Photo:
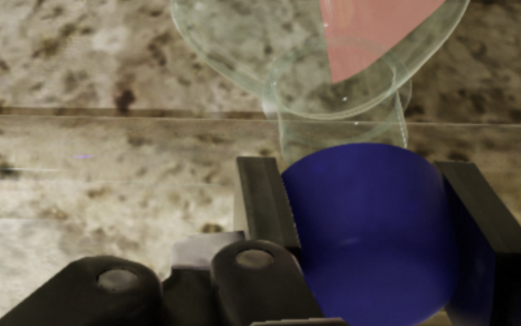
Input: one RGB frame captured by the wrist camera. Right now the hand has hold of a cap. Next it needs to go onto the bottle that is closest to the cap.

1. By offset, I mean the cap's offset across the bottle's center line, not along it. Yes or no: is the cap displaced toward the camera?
Yes
